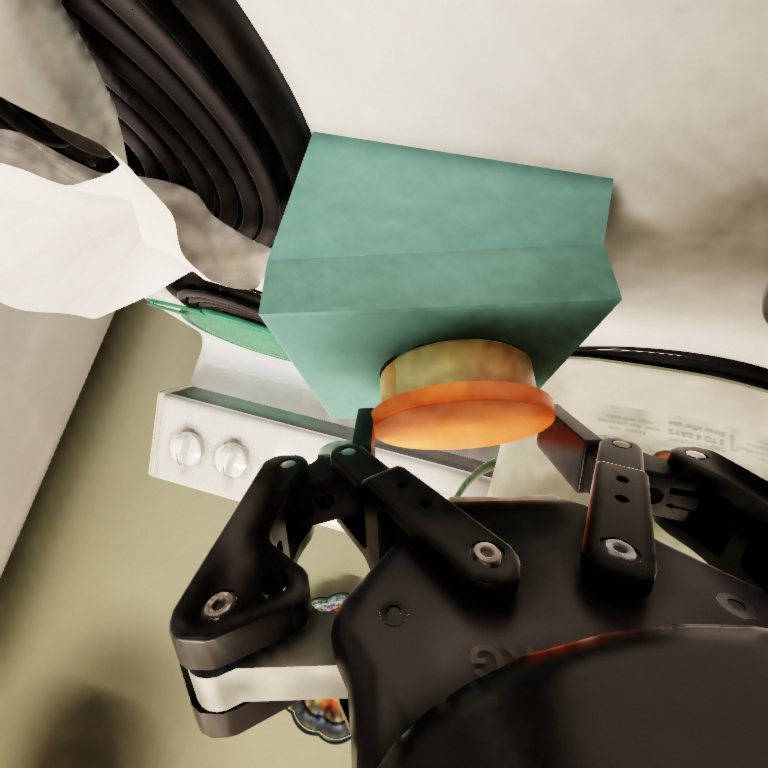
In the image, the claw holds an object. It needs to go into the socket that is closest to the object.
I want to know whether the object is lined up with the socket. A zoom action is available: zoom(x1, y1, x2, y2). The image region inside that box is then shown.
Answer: zoom(300, 190, 570, 460)
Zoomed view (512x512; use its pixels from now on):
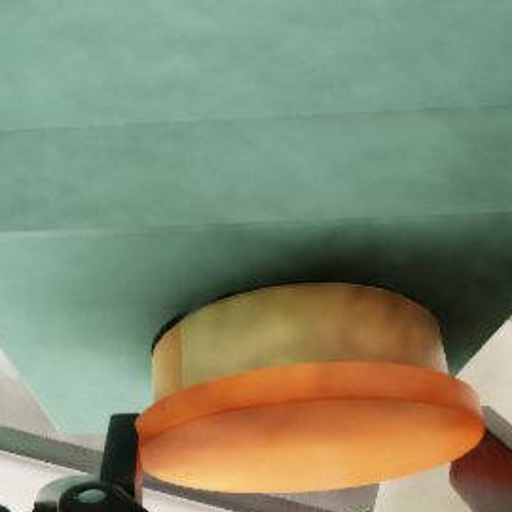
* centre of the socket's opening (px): [290, 351]
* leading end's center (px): [290, 349]
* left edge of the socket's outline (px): [154, 363]
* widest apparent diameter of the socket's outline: 290 px
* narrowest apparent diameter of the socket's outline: 118 px
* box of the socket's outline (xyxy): [151, 280, 440, 399]
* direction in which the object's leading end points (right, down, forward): [-0.02, -0.92, 0.39]
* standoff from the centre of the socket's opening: 1.0 mm
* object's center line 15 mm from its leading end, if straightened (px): [295, 406]
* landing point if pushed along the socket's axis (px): [289, 345]

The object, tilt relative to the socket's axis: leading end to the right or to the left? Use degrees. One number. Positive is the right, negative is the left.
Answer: -1

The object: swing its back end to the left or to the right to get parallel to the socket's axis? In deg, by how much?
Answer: 1° left

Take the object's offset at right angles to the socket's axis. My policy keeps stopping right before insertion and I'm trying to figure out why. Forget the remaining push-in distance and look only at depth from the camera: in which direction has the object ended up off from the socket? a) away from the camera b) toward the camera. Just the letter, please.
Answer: b
